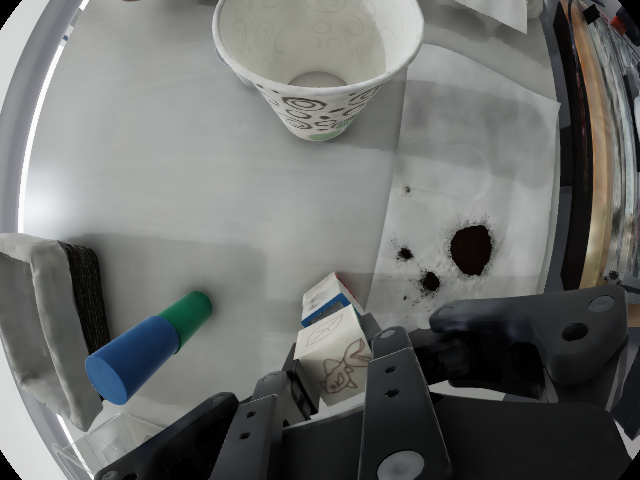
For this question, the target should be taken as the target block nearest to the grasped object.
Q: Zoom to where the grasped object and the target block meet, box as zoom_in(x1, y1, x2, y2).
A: zoom_in(250, 260, 390, 400)
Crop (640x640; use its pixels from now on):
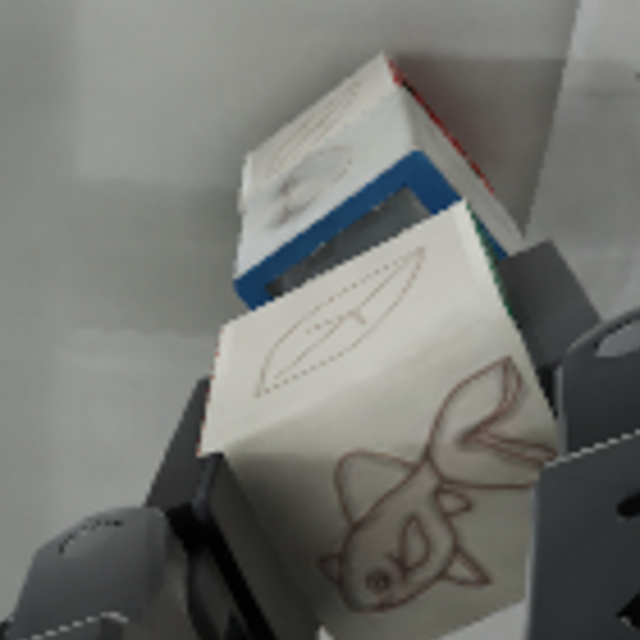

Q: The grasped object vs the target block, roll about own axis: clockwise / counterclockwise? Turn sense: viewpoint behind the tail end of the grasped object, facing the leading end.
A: clockwise

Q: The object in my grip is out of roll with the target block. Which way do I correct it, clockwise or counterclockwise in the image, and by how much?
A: Counterclockwise, by 8°.

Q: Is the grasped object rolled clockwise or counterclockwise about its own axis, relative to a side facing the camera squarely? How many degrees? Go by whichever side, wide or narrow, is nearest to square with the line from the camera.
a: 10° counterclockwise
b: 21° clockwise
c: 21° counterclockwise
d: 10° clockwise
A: c

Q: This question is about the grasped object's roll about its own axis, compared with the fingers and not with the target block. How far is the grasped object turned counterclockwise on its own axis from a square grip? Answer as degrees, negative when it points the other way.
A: 6

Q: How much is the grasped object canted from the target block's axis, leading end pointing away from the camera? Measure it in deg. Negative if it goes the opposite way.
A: 1

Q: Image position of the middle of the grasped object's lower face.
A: (406, 367)

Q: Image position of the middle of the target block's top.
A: (394, 301)

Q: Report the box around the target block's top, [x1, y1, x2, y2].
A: [227, 144, 557, 442]

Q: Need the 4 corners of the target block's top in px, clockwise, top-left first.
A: (227, 284), (420, 144), (557, 313), (369, 442)

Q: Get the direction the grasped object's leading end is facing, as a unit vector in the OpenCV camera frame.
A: [0.00, -0.08, 1.00]

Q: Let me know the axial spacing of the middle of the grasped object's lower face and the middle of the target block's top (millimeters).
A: 18 mm

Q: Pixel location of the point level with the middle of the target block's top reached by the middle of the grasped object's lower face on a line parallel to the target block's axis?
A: (395, 302)
